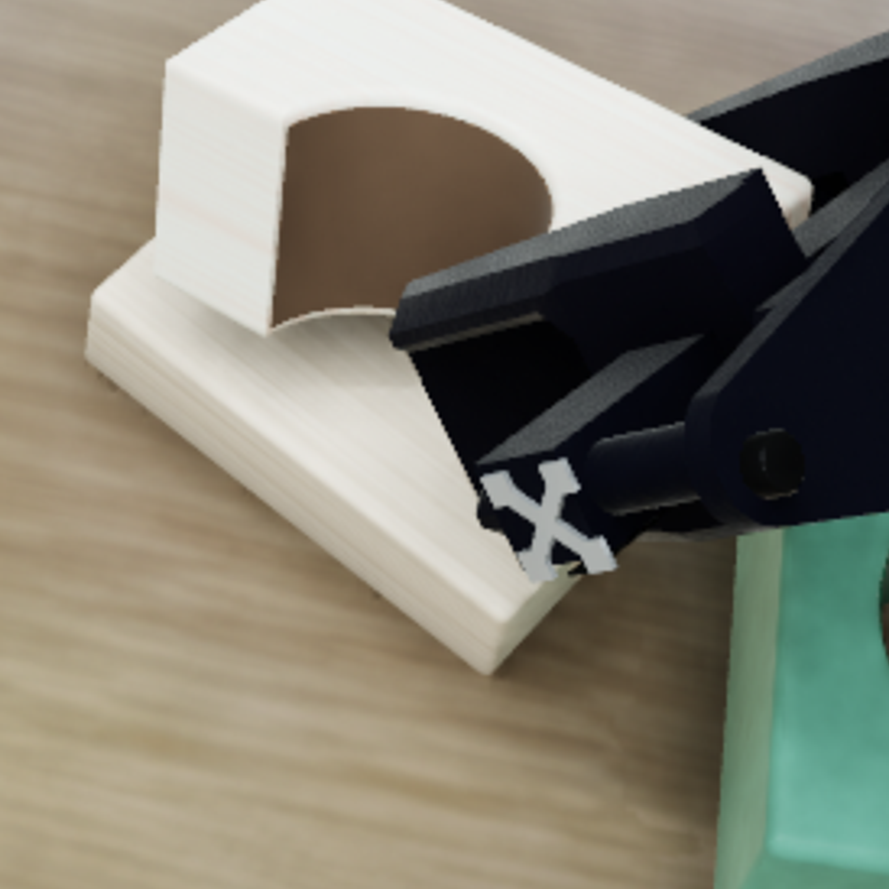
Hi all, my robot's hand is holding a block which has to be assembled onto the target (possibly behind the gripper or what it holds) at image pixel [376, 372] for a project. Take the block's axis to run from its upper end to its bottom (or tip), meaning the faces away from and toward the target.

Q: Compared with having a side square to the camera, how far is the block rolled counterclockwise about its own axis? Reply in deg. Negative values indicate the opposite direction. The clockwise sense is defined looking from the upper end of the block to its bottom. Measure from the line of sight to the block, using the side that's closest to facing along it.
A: -31

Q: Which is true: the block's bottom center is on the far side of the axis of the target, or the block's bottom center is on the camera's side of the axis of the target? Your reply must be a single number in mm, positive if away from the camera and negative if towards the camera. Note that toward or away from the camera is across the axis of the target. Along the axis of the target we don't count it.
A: -1.8

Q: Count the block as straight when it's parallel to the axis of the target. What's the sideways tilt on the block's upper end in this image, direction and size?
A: Left, 6°

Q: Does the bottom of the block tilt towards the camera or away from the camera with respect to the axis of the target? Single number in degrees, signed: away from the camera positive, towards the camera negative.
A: -18
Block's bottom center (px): [462, 341]
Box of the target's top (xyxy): [84, 138, 667, 625]
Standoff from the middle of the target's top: 12.9 mm
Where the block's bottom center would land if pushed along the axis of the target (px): [445, 404]
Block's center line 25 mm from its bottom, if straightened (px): [499, 208]
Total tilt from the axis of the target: 19 degrees
